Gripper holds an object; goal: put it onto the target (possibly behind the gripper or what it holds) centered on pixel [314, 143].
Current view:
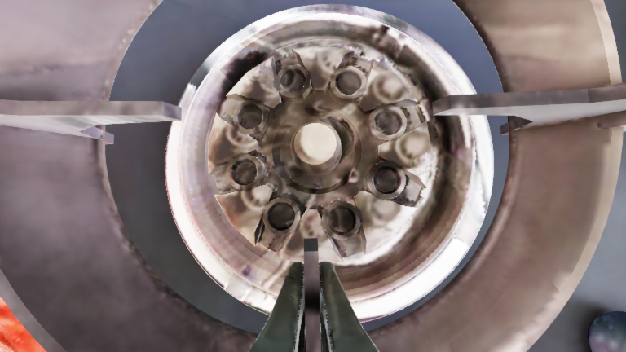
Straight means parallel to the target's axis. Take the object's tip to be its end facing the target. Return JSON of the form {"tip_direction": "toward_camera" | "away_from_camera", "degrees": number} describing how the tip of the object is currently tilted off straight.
{"tip_direction": "away_from_camera", "degrees": 6}
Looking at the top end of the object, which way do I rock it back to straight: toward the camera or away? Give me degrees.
Away from the camera, 6°
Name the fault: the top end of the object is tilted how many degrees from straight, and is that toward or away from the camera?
6 degrees toward the camera
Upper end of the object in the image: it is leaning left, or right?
right
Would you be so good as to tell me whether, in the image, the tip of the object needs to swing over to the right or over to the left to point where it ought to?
It needs to swing 3° over to the right.
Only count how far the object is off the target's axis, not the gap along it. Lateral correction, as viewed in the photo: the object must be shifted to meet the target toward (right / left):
Right
